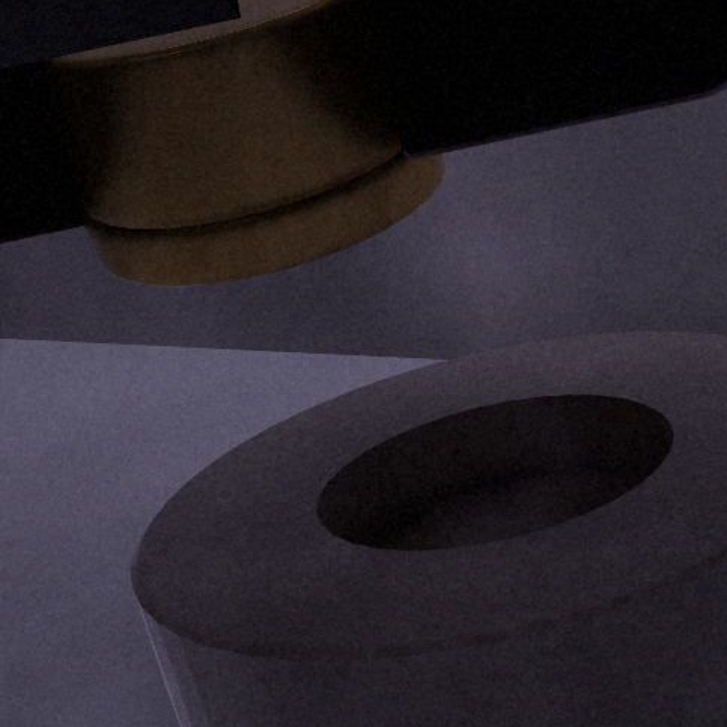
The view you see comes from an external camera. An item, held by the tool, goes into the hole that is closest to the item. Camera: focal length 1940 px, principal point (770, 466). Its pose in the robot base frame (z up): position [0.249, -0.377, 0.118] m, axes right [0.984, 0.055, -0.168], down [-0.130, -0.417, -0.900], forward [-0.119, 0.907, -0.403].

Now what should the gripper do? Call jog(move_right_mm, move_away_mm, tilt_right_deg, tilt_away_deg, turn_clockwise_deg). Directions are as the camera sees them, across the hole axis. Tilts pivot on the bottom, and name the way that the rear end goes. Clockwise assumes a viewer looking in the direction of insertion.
jog(15.6, -11.3, 3, 5, 0)
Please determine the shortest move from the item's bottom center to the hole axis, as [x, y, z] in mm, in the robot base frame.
[18.4, -5.8, 0.0]
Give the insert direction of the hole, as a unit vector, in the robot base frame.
[0.00, 0.00, -1.00]
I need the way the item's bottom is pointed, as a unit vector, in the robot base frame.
[0.01, 0.10, -0.99]
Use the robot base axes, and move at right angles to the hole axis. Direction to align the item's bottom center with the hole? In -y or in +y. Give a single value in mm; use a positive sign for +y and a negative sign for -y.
-6
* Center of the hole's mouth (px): (495, 466)
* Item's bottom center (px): (276, 211)
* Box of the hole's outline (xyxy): [317, 394, 672, 550]
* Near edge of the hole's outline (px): (521, 537)
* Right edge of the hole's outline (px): (670, 421)
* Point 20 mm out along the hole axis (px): (453, 296)
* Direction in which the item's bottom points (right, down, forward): [0.19, 0.85, 0.49]
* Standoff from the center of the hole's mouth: 30 mm
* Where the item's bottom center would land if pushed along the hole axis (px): (348, 466)
